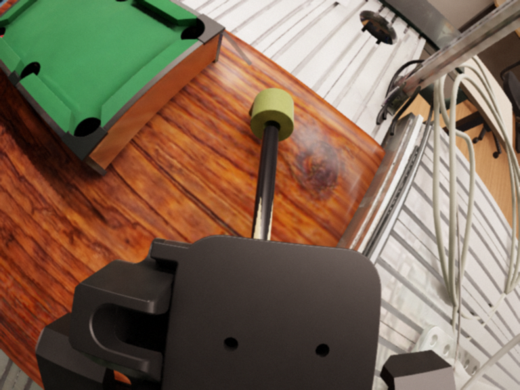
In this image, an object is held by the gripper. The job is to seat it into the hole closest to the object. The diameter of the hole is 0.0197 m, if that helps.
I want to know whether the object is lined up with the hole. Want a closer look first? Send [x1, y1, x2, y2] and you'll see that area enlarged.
[240, 90, 340, 190]
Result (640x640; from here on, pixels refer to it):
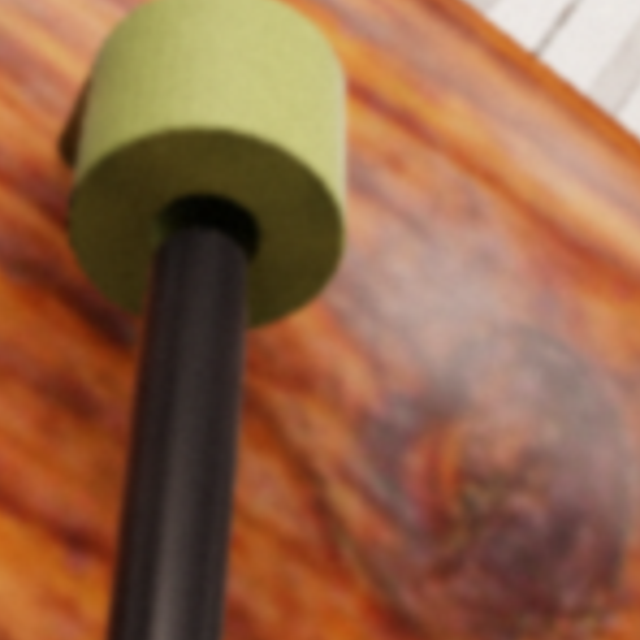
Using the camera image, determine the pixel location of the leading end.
(200, 256)
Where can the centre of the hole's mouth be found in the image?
(205, 236)
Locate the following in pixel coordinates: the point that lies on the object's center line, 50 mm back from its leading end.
(180, 468)
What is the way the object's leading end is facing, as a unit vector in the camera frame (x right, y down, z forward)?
[0.09, -0.81, 0.58]
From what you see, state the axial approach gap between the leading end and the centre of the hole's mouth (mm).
8.9 mm
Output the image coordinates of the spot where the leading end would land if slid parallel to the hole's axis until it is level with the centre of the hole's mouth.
(203, 223)
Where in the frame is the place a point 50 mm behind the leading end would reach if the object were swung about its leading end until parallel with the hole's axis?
(181, 473)
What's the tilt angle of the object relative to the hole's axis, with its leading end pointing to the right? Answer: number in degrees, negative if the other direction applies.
0
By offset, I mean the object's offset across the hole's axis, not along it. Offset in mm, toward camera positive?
2.9 mm
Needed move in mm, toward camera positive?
-2.9 mm
